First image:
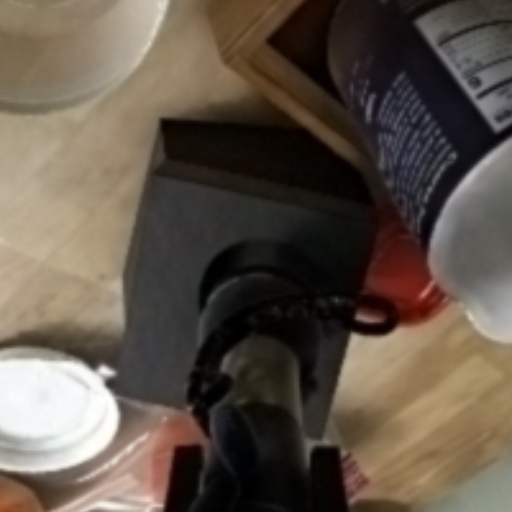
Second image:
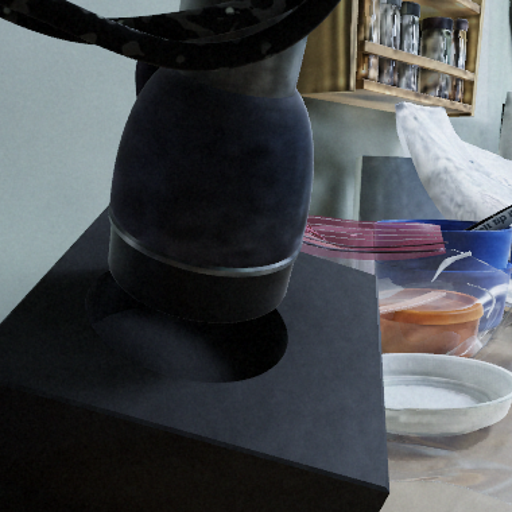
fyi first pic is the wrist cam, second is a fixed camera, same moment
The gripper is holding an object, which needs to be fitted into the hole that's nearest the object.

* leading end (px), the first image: (261, 318)
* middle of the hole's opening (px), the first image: (263, 301)
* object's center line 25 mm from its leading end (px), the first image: (260, 344)
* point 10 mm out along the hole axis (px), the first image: (261, 310)
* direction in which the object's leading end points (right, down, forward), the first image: [0.03, -0.29, 0.96]
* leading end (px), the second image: (200, 273)
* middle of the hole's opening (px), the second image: (191, 315)
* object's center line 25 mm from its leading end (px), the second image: (216, 176)
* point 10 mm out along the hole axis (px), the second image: (199, 281)
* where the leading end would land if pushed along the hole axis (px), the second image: (191, 307)
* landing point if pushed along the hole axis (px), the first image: (263, 308)
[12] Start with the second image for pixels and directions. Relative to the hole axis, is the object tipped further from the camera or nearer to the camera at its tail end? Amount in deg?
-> 0 degrees
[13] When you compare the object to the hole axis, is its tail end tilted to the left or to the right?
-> left
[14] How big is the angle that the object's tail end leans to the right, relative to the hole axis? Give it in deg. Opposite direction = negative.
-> -4
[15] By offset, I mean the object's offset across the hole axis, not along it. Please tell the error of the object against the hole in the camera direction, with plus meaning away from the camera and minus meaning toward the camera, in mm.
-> +3.1 mm
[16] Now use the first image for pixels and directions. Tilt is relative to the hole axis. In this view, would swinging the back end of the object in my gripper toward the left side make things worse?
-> No
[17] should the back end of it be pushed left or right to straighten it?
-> left
